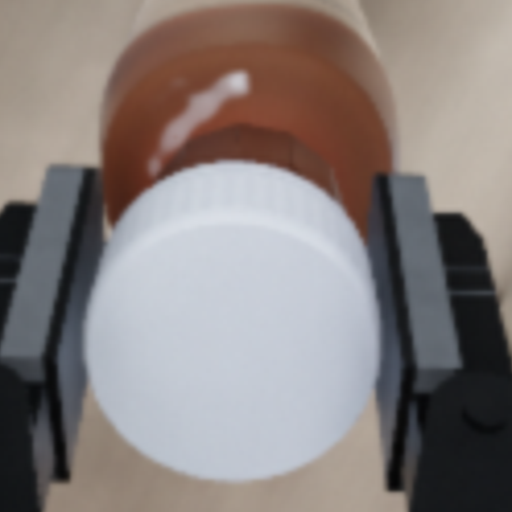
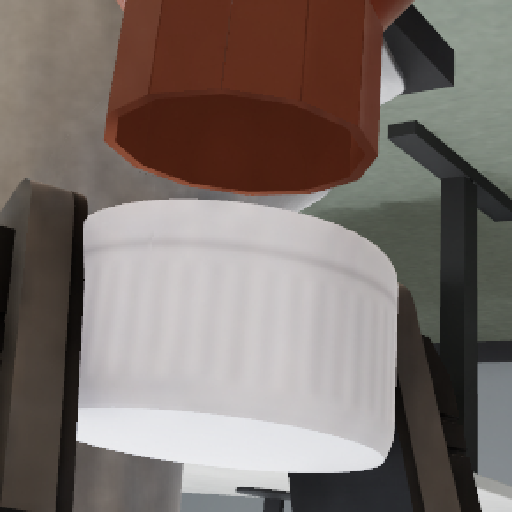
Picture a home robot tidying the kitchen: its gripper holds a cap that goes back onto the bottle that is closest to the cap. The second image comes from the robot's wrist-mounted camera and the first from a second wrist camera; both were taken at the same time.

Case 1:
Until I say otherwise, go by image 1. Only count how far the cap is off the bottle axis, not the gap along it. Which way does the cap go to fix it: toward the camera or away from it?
Away from the camera, 1 mm.
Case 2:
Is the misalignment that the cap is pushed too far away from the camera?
No
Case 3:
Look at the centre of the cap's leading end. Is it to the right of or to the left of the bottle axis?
left
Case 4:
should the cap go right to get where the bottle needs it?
yes
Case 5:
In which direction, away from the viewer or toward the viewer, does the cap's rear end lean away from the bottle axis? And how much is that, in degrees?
away, 1°
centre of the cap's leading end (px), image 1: [235, 283]
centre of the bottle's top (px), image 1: [244, 257]
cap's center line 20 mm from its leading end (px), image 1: [232, 353]
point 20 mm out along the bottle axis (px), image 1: [241, 314]
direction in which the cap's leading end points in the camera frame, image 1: [0.01, -0.28, 0.96]
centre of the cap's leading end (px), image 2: [228, 256]
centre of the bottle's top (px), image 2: [237, 148]
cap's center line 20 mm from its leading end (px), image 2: [211, 435]
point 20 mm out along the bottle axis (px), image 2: [220, 313]
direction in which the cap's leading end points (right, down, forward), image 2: [0.11, -0.88, 0.46]
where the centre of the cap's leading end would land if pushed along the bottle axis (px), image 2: [239, 153]
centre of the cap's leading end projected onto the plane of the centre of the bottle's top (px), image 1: [237, 248]
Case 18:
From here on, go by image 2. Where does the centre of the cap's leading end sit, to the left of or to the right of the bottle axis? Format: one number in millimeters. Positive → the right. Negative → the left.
0
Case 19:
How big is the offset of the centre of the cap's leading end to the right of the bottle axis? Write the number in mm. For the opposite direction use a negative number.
0
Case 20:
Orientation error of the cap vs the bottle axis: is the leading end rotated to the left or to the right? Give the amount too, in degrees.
0°
